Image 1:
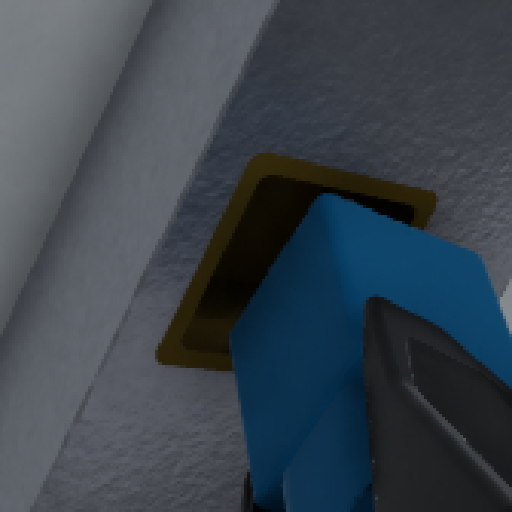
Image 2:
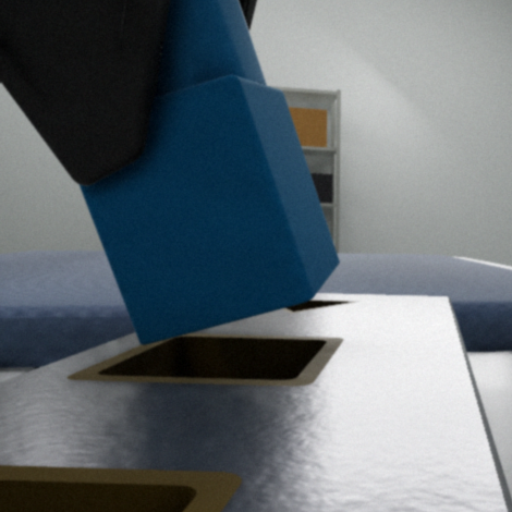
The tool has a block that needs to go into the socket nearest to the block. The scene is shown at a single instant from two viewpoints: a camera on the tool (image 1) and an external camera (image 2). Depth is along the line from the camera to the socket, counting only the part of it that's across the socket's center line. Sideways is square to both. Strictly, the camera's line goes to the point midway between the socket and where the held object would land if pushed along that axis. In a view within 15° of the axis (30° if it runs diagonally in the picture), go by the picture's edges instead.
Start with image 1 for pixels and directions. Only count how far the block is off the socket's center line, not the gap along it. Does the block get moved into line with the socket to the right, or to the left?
left
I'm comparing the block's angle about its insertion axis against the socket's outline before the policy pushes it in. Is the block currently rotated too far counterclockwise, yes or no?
No.
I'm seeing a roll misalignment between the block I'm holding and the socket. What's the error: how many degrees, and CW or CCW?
2° CW
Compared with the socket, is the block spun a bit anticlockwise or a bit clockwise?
clockwise
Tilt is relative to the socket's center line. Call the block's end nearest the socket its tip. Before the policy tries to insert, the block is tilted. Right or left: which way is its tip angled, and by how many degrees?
Right, 15 degrees
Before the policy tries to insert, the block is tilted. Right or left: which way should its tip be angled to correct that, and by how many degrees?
Left, 15 degrees
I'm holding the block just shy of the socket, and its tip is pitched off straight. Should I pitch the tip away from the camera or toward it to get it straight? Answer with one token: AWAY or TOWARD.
TOWARD
